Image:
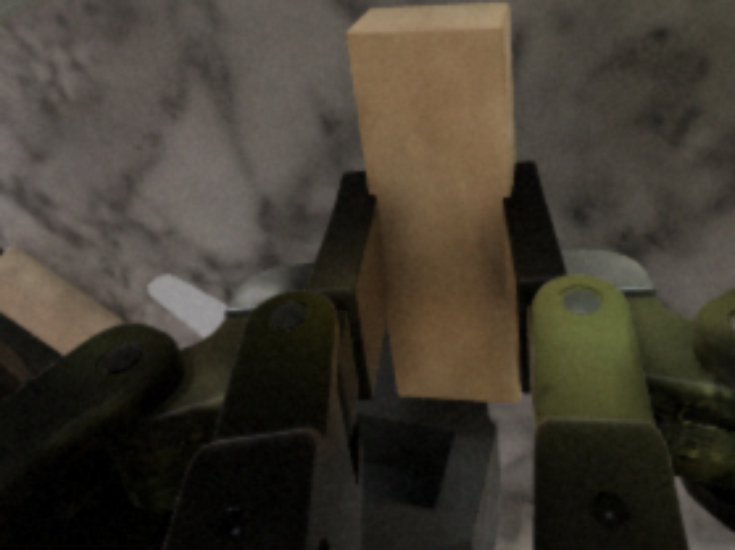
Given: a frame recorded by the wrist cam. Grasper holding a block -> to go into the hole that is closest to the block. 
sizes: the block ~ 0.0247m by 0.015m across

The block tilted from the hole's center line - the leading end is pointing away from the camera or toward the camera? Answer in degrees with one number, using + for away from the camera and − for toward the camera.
-6

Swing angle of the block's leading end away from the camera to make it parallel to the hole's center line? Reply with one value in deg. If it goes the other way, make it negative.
6

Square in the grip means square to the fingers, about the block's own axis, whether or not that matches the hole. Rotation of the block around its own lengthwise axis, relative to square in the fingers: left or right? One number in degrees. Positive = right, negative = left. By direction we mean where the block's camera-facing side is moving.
-8

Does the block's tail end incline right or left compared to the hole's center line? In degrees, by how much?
right, 1°

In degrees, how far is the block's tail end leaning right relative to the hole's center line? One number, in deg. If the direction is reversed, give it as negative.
1

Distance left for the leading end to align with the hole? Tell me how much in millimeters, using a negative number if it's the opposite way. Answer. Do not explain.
19.0

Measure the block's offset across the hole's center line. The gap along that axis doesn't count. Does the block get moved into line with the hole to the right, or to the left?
left

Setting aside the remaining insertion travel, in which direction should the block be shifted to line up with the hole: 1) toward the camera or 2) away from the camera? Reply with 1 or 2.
1

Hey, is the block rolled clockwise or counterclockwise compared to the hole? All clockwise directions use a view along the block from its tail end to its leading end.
counterclockwise
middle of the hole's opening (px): [384, 456]
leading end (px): [462, 374]
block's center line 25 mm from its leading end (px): [453, 275]
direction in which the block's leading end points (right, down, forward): [0.08, 0.91, 0.41]

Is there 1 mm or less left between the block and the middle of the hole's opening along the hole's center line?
no
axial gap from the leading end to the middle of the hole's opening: 17.5 mm
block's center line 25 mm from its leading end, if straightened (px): [453, 284]
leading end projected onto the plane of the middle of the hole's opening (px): [467, 427]
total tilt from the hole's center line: 6°
